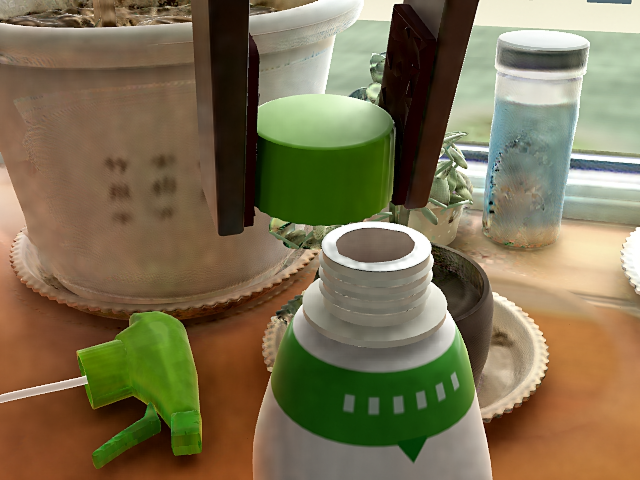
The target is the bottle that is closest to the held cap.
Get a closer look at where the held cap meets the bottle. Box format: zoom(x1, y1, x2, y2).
zoom(70, 20, 410, 360)
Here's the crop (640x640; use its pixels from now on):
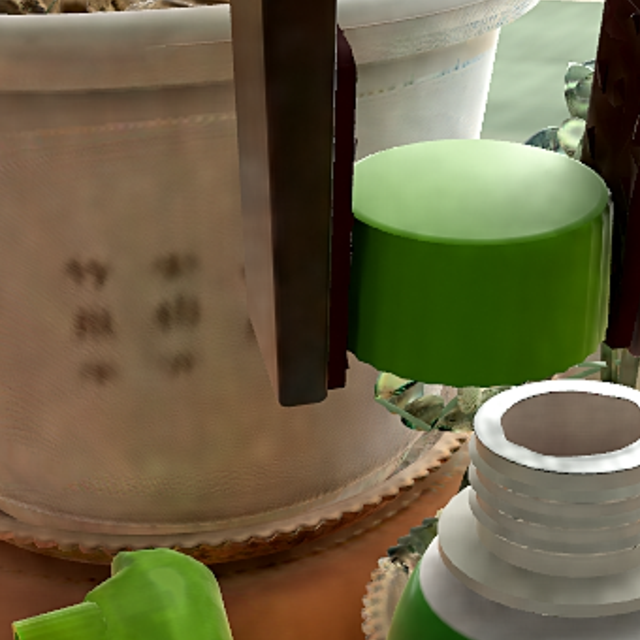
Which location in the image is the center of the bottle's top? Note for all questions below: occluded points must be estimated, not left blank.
[576, 423]
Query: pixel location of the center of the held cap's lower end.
[469, 319]
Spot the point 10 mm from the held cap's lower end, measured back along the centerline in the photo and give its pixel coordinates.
[471, 238]
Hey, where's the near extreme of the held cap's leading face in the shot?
[463, 388]
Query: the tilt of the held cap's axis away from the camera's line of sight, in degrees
63
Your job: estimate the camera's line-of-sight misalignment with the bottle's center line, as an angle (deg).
63
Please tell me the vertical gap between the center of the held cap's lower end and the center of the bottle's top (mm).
15.7
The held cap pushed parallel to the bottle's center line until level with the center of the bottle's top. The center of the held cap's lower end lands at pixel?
[469, 440]
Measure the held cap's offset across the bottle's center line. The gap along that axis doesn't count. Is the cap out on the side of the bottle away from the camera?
No
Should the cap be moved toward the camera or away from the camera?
away from the camera
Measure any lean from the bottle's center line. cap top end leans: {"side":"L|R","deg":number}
{"side":"R","deg":2}
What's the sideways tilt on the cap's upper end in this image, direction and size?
Right, 2°
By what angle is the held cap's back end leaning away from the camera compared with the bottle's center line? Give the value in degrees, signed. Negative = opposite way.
-5
